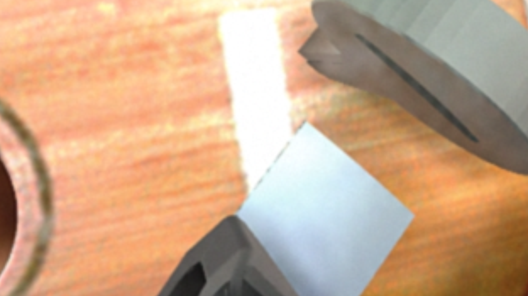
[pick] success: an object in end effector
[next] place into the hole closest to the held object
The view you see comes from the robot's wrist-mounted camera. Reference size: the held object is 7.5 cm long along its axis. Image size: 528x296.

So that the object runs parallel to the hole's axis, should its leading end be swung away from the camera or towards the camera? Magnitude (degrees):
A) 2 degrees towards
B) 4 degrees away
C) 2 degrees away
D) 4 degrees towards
D

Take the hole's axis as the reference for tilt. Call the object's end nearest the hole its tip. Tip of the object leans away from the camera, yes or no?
Yes

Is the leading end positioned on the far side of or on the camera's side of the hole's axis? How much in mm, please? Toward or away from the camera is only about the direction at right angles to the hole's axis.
far side, 6 mm

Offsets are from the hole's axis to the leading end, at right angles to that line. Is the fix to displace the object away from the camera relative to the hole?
No

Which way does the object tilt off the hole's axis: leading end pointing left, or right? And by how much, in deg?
left, 1 degree
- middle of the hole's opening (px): x=421, y=90
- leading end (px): x=361, y=169
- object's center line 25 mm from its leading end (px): x=293, y=262
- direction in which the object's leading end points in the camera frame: [0.58, -0.77, 0.25]
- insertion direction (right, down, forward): [0.60, -0.78, 0.18]
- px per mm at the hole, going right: 4.6
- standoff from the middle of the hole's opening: 21 mm
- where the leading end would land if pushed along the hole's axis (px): x=417, y=94
